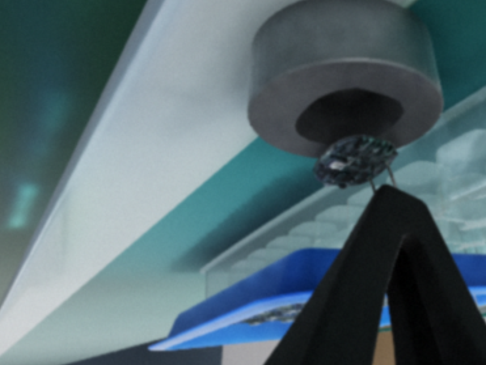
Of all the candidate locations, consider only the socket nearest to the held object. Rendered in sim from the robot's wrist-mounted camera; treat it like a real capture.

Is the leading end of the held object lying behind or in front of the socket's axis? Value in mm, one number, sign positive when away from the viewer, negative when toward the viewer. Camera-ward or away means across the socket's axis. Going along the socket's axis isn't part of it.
19.7
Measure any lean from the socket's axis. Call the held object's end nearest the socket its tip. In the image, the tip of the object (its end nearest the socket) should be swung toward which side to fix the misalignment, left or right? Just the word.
right
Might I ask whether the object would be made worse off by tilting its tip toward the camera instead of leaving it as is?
No
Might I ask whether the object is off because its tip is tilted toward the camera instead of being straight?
No
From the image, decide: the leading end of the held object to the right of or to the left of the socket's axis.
right
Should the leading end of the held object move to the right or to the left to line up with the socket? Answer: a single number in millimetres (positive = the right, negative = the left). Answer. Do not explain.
-0.7
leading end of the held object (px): [354, 161]
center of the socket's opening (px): [348, 120]
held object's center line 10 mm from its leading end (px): [360, 192]
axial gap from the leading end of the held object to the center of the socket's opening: 2.0 mm
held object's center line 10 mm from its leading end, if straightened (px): [357, 195]
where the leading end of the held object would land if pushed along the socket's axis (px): [354, 154]
